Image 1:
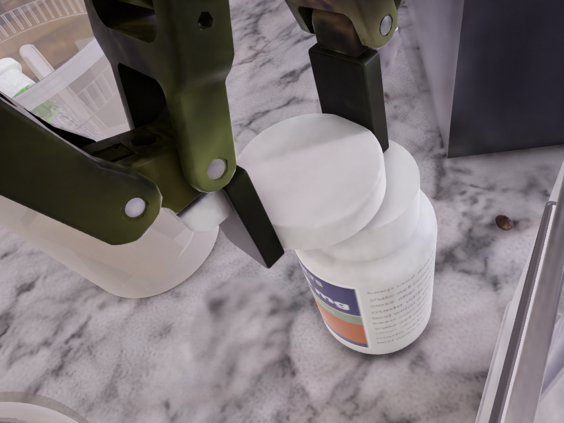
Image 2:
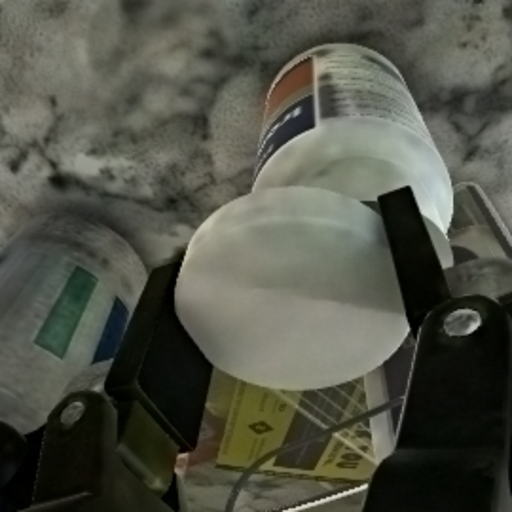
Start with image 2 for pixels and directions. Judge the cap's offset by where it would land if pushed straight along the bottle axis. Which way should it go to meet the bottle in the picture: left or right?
Right
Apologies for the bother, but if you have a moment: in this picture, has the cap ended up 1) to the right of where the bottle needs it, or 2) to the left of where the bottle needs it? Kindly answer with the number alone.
2
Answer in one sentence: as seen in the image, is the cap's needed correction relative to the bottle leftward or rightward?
Its needed correction is rightward.
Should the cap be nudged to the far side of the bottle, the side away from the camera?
Yes
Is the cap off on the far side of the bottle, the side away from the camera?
No
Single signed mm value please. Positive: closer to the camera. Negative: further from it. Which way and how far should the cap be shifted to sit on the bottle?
-3.3
